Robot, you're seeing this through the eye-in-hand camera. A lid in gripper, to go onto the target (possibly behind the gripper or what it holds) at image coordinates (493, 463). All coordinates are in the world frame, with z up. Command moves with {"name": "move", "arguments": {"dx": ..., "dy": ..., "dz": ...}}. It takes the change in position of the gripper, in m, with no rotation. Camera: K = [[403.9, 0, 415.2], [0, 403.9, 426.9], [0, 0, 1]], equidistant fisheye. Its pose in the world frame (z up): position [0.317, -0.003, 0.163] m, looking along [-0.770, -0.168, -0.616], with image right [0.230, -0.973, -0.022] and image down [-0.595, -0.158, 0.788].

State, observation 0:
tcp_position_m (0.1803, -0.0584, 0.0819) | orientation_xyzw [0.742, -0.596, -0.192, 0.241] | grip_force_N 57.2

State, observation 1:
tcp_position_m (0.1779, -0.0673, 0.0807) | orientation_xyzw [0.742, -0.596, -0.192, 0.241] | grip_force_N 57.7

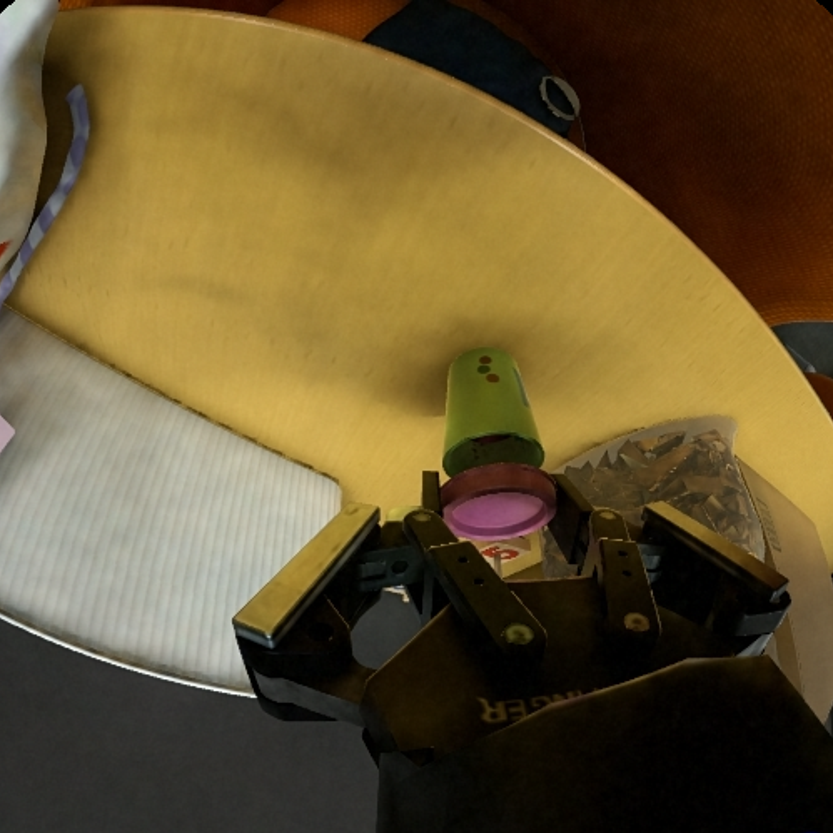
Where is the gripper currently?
(0.1779, -0.0673, 0.0807)
